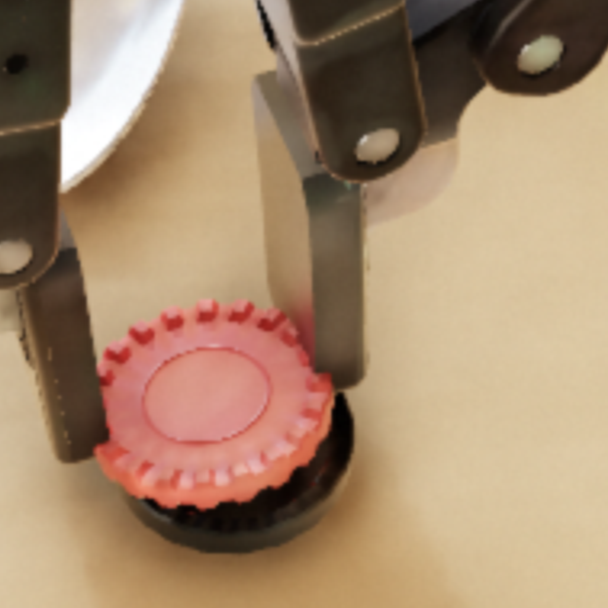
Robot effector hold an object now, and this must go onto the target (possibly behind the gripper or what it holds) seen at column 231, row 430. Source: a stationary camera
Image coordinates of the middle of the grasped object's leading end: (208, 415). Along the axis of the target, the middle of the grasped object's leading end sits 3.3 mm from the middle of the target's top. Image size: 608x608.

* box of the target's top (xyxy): [109, 333, 355, 532]
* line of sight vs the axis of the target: 34°
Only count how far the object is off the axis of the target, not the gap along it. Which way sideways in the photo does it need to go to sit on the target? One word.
right
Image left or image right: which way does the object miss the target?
Image left
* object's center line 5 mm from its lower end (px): (204, 389)
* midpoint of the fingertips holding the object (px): (193, 379)
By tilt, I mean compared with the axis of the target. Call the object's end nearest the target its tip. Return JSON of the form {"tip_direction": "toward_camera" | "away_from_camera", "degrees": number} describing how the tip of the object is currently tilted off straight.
{"tip_direction": "toward_camera", "degrees": 7}
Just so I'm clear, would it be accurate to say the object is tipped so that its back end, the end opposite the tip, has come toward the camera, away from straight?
No
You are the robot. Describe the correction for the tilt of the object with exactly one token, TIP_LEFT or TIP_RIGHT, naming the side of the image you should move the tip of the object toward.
TIP_LEFT
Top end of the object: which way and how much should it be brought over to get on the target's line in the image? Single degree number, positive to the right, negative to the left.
6°
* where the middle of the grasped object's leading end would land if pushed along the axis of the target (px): (208, 429)
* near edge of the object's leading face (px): (205, 511)
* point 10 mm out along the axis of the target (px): (232, 385)
